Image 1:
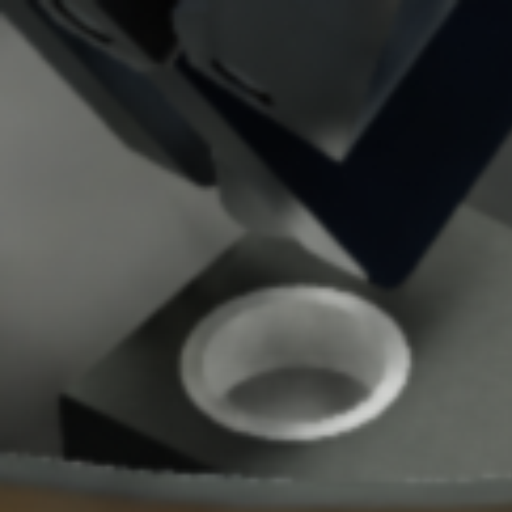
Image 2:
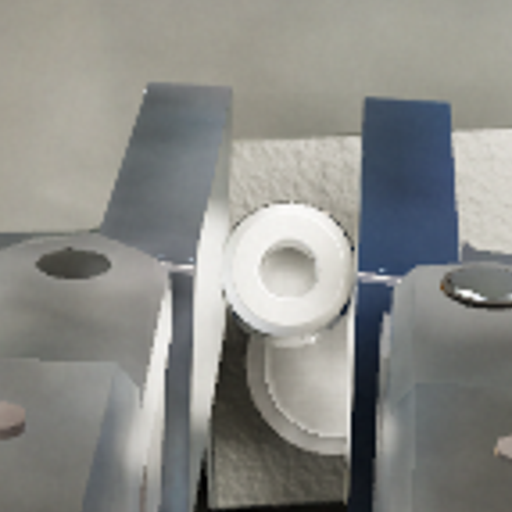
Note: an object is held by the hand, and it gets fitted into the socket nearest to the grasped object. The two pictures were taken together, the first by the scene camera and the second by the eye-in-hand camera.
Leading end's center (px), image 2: [288, 280]
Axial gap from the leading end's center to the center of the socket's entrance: 8.5 mm
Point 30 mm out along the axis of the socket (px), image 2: [372, 344]
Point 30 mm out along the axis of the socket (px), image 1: [277, 23]
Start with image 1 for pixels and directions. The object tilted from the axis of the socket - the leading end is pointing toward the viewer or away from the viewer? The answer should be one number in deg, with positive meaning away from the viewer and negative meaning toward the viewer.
-2.9
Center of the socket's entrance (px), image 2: [335, 363]
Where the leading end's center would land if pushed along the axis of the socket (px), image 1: [304, 283]
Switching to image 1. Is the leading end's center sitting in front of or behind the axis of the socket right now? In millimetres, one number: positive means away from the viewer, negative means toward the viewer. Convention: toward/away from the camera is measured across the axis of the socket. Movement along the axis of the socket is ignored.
8.0
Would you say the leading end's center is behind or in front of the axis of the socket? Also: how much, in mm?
Behind, 8.0 mm
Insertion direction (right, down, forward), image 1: [-0.04, 0.71, 0.70]
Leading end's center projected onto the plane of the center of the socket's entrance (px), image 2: [281, 288]
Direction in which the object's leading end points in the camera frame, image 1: [0.02, 0.74, 0.67]
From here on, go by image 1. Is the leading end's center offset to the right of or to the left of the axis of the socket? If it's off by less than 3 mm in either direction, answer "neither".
neither
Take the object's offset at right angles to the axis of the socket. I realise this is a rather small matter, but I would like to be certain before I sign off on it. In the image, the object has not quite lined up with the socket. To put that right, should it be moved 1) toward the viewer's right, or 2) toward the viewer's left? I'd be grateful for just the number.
2
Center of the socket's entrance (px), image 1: [294, 362]
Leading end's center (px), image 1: [300, 190]
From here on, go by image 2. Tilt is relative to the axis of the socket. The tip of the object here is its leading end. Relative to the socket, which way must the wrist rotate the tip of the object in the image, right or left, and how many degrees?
Left, 4.1 degrees
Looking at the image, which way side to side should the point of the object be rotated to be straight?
Left
